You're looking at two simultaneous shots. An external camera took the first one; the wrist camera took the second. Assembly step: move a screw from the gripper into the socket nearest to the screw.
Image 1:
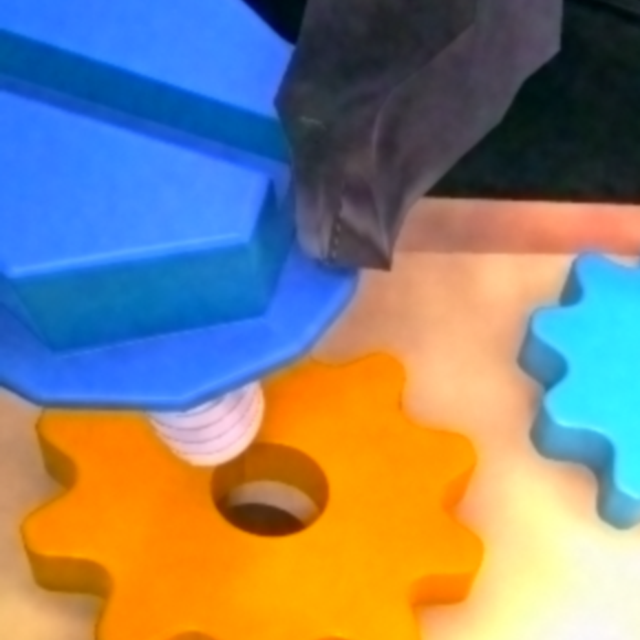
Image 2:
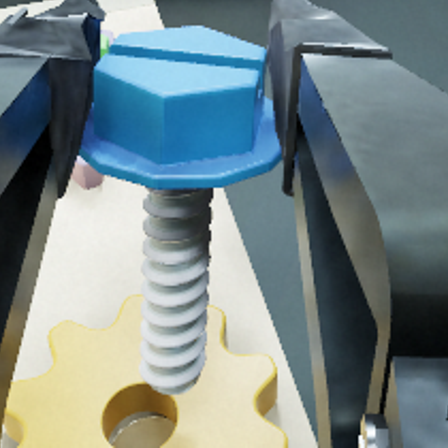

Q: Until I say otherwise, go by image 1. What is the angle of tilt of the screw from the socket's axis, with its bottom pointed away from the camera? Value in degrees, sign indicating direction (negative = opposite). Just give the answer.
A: +15.2
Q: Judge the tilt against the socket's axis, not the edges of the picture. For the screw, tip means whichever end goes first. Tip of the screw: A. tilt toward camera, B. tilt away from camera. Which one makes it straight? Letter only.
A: A
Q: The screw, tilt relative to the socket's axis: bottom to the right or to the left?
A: Right
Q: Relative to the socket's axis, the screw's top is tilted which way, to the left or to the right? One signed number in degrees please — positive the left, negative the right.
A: +6.3
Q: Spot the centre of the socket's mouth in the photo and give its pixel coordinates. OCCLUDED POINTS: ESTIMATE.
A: (270, 488)
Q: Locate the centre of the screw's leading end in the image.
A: (210, 421)
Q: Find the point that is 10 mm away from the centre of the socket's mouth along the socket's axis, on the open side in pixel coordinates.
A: (274, 442)
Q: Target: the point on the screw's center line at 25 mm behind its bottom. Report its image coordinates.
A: (174, 326)
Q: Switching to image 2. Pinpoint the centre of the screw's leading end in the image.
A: (172, 372)
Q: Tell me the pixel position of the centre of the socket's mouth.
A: (139, 417)
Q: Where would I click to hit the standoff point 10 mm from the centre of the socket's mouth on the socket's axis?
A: (134, 385)
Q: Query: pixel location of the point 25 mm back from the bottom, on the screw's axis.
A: (176, 248)
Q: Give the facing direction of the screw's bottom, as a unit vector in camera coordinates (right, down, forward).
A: [-0.05, 0.94, 0.33]
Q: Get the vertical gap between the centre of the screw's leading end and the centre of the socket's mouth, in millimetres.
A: 12.7
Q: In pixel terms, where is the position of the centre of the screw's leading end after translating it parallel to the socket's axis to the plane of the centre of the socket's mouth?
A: (176, 414)
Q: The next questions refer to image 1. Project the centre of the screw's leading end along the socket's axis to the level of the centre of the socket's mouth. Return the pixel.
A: (211, 482)
